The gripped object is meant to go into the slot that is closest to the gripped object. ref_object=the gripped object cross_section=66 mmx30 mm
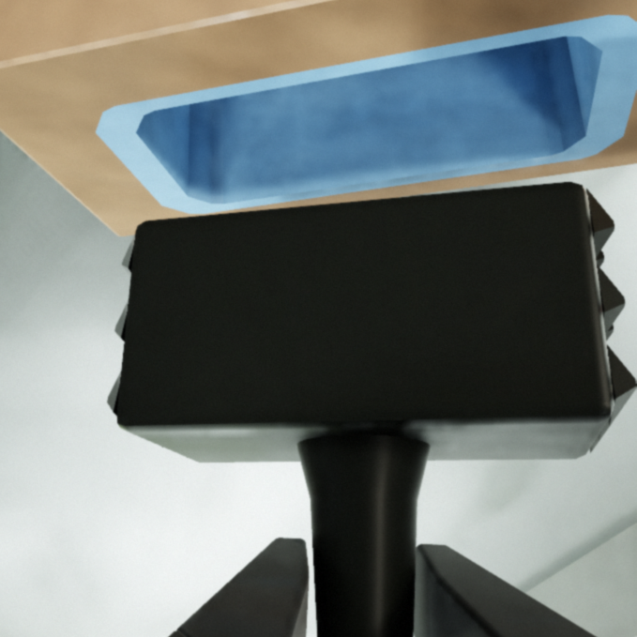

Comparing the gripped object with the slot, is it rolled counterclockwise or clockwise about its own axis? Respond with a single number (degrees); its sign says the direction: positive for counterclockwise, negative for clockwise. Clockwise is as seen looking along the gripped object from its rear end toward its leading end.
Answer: 0

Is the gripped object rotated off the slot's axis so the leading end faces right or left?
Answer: right

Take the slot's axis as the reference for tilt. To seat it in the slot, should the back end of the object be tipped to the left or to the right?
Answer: right

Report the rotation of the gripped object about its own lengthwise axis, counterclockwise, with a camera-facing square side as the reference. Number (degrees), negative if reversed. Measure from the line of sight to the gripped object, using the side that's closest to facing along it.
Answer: +9
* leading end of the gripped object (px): (360, 242)
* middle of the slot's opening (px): (364, 134)
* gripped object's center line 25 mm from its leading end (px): (362, 409)
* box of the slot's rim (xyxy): [122, 28, 607, 207]
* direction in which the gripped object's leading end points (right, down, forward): [0.03, -0.93, 0.36]
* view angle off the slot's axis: 58°
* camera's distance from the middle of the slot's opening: 12.5 cm
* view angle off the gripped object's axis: 66°
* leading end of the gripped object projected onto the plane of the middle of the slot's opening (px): (353, 134)
